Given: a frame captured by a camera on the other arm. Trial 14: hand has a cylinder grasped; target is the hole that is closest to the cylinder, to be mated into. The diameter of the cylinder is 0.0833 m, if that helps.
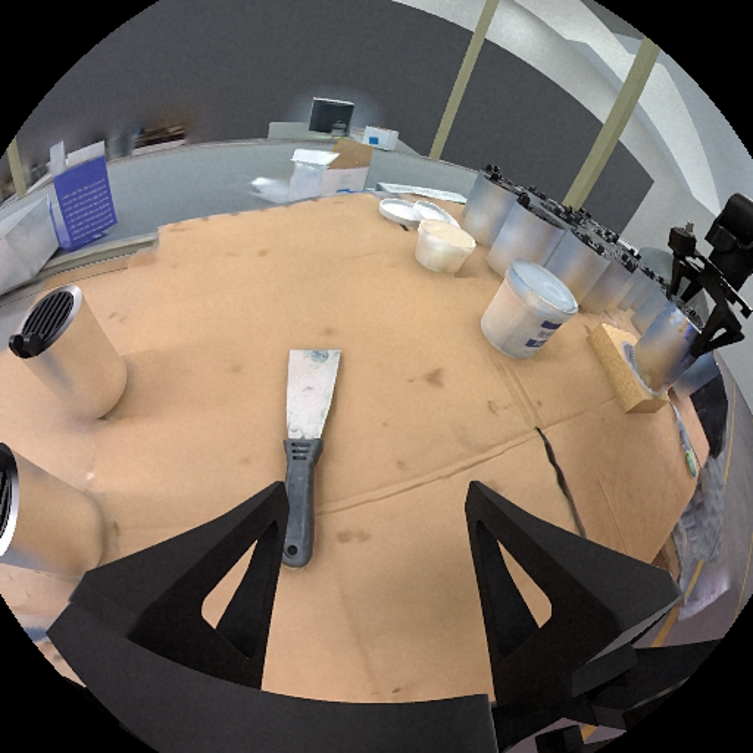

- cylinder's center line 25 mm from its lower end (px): (658, 359)
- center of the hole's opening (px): (641, 367)
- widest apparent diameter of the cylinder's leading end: 54 px
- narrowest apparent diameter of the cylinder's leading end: 21 px
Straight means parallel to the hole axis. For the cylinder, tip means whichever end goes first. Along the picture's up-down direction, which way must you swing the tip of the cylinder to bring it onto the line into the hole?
Upward
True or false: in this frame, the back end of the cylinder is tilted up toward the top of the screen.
True
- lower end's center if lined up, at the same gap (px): (644, 364)
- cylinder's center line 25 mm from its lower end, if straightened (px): (660, 360)
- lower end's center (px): (648, 370)
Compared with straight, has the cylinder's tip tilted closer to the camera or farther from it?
Farther from the camera.
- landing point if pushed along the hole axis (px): (645, 373)
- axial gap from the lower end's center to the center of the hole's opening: 7.2 mm
